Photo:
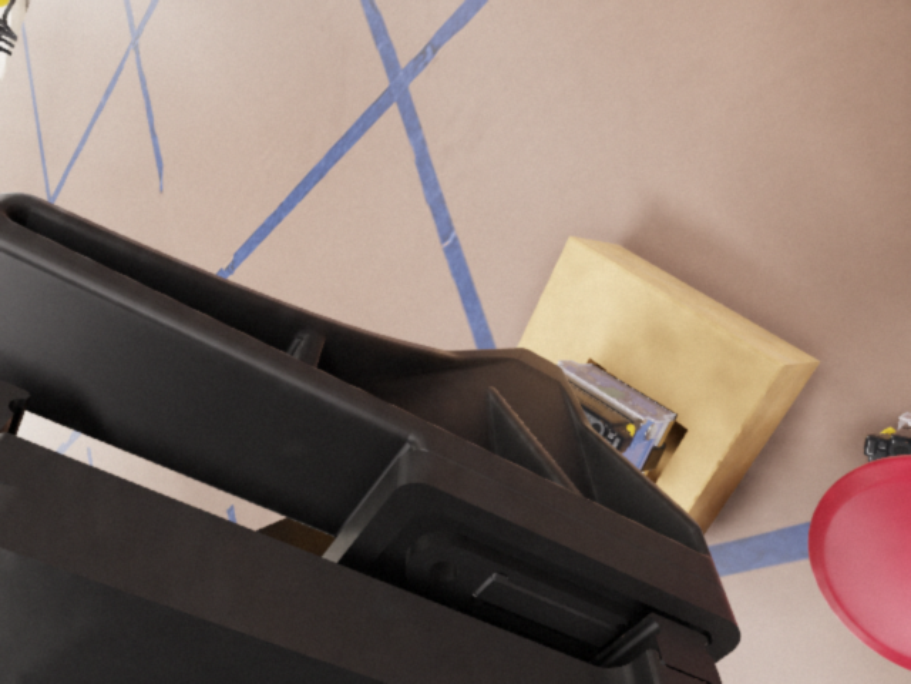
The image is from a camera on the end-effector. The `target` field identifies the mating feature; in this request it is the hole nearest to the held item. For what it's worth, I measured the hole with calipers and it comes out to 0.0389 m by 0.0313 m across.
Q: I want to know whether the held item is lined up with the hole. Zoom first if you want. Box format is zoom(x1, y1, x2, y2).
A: zoom(470, 260, 720, 510)
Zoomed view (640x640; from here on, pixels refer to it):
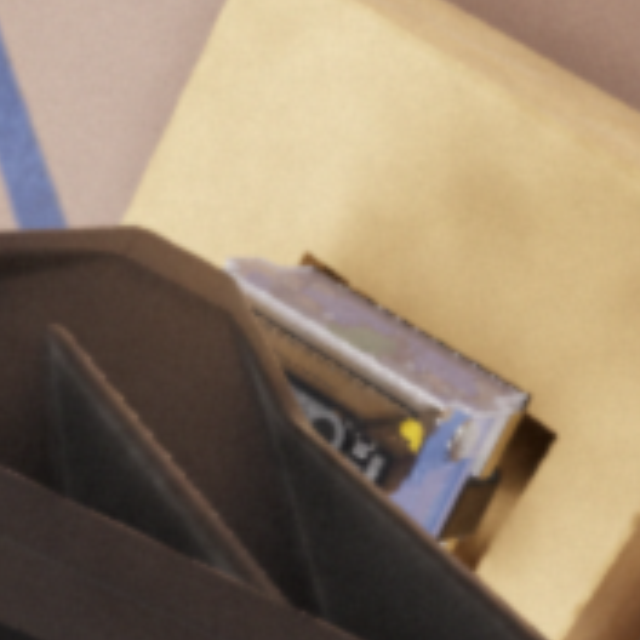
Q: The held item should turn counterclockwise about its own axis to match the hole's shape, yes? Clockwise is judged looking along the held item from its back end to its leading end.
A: no
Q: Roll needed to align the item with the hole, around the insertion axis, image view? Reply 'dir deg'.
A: cw 5
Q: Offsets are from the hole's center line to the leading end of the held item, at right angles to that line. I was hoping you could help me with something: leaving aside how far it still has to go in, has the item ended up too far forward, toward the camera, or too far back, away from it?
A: forward
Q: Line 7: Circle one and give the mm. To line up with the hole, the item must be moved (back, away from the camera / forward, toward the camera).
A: Back, away from the camera, 2.4 mm
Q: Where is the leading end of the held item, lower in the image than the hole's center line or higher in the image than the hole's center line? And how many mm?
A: higher, 1.5 mm
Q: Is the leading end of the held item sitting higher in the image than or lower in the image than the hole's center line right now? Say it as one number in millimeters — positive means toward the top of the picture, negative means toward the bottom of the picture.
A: 1.5
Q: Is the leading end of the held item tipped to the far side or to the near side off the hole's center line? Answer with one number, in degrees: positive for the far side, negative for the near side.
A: 3
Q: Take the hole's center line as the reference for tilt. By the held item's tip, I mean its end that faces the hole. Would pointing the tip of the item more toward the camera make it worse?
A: No
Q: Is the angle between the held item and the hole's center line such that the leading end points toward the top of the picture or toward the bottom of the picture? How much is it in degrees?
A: down, 1°
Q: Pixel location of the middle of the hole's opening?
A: [365, 443]
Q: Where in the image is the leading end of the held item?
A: [370, 430]
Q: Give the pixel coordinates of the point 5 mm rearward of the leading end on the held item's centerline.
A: [349, 433]
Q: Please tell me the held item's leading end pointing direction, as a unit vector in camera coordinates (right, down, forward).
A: [0.66, 0.02, 0.75]
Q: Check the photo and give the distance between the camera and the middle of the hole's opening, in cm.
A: 22.1 cm
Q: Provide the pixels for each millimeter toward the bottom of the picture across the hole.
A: 8.3
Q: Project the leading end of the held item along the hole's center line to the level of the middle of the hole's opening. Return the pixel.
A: [378, 428]
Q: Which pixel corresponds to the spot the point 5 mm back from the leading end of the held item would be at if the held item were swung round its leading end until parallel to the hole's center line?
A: [348, 434]
